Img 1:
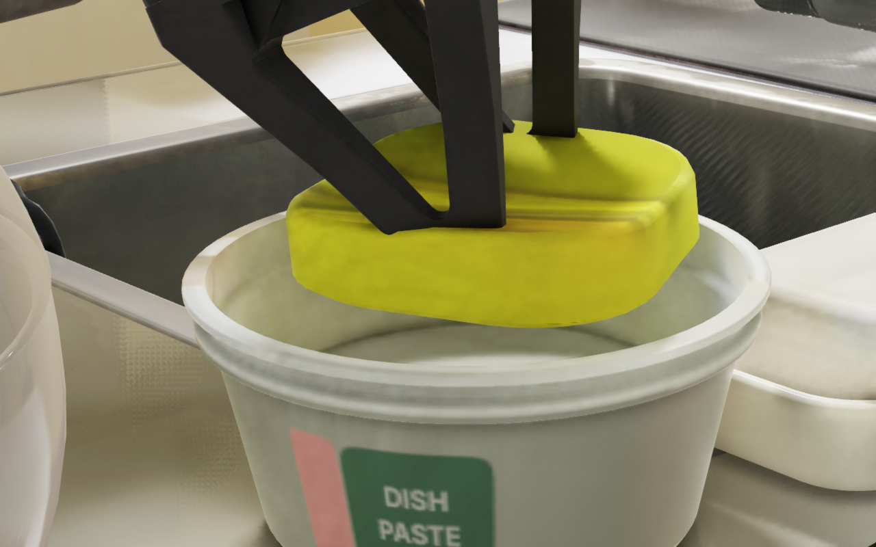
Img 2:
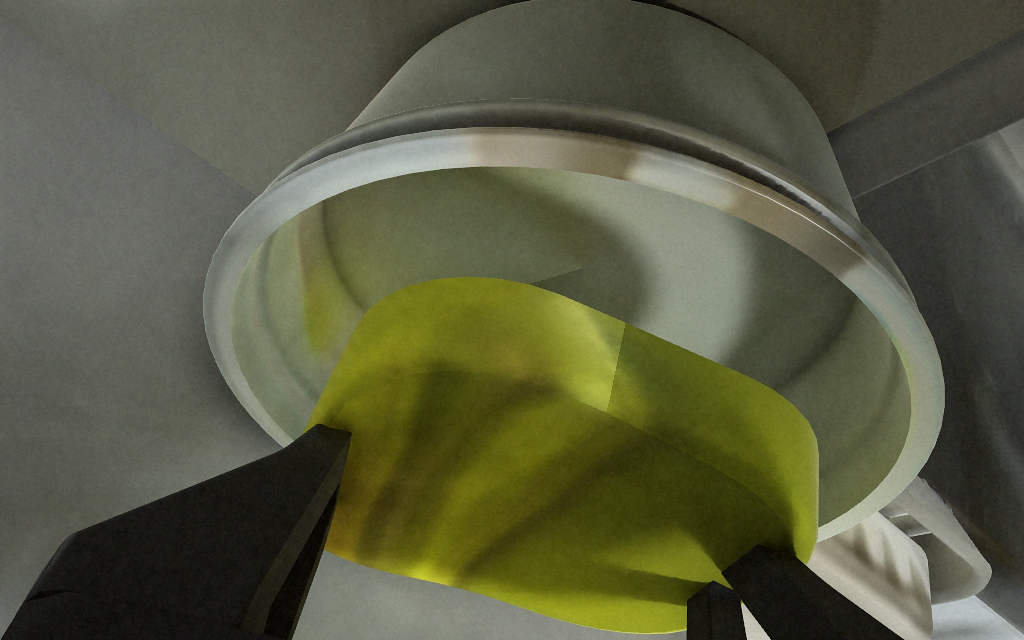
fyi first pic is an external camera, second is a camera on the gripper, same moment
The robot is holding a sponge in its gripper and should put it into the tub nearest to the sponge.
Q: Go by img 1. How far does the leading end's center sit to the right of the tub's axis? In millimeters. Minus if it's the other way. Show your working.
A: Leading end at (504, 259), tub at (476, 268)
Gap along the axis ≈ 2.4 mm
Pushed straight in, it lands at (504, 269)
Its miss has a component of 27.5 px to the right
Scale that way ≈ 4.54 px/mm
Offset = 27.5 / 4.54 = 6.1 mm
So: 6.1

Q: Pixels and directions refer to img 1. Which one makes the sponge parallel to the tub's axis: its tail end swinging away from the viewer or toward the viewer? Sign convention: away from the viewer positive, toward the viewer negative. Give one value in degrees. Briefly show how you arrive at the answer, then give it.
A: Leading end at (504, 259)
10 mm back along its center line: (503, 216)
If it were straight, that would be at (504, 215)
The difference has a component of 0.1 px toward the viewer
At about 1.31 px/mm, that's 0.1 / 1.31 = 0.1 mm
Its tail end leans asin(0.1 / 10) = 1° that way, so its leading end points away from the viewer
So: 1

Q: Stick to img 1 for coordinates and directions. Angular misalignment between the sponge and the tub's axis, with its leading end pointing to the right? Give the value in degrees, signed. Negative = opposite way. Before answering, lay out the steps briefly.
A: Leading end at (504, 259)
10 mm back along its center line: (503, 216)
If it were straight, that would be at (504, 215)
The difference has a component of 0.9 px to the left
At about 4.59 px/mm, that's 0.9 / 4.59 = 0.2 mm
Its tail end leans asin(0.2 / 10) = 1° that way, so its leading end points to the right
So: 1

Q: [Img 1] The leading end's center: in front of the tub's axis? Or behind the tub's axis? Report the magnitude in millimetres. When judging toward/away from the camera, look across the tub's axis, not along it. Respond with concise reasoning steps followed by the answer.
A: Img 1: leading end at (504, 259), tub at (476, 268)
Img 2: leading end at (548, 439), tub at (556, 412)
Let g be the gap along the axis, d the offset away from img 1's camera, and s the offset to the right in img 1
s ≈ 6.1 mm
In img 1 it looks 1.9 mm out along the axis: 0.95 g + 0.31 d = 1.9
In img 2 it looks -0.8 mm across the axis (right is positive): 1.0 d + 0.05 s = -0.8
Solving: g = 2.4 mm, d = -1.1 mm
So: In front, 1.1 mm
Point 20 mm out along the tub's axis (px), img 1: (476, 180)
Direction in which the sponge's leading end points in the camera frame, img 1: [0.03, 0.94, 0.33]
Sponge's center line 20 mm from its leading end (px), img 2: (531, 538)
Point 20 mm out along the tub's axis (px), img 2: (541, 512)
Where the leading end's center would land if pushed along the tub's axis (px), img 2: (549, 428)

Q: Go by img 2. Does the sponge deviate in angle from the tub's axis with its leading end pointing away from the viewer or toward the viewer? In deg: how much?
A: Away, 1°
